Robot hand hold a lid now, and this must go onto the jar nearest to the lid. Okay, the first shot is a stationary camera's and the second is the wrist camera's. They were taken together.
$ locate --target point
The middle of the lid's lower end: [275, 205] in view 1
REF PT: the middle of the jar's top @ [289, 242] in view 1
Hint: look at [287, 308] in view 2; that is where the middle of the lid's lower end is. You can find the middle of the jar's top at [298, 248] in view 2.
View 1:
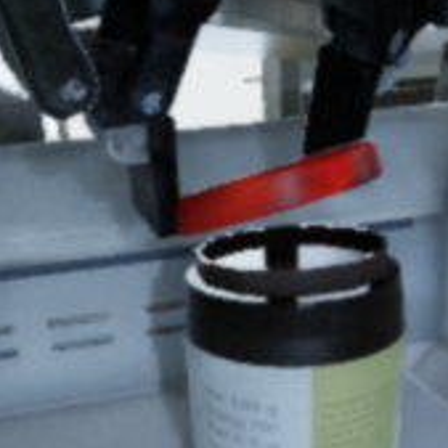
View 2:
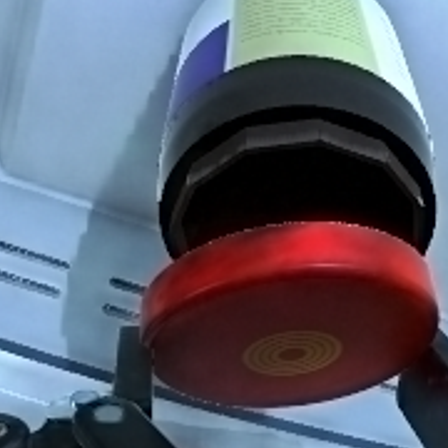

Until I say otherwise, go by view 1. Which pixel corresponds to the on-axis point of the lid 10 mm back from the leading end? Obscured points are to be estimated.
[267, 173]
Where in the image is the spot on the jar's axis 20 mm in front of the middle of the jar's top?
[288, 174]
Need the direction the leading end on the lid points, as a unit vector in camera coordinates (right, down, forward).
[0.29, 0.93, 0.24]
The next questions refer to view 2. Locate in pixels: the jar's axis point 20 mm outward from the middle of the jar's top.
[299, 317]
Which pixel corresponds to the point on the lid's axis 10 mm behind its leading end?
[291, 350]
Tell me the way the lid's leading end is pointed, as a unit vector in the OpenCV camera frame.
[0.04, -0.78, 0.63]
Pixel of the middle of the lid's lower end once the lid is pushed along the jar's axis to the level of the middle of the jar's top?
[288, 276]
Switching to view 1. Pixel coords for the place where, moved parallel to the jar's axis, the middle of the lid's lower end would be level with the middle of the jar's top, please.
[276, 237]
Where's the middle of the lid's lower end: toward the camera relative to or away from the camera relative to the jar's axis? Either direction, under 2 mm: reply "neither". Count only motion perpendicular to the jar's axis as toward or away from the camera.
away
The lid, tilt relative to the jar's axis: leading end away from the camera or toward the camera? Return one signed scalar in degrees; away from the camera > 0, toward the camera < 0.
-5
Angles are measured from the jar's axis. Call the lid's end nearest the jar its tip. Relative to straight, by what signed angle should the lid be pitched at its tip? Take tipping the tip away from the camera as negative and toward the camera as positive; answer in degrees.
-5°
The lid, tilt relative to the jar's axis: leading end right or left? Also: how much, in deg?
13° right
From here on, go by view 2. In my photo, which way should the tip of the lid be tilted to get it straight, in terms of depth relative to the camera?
Away from the camera
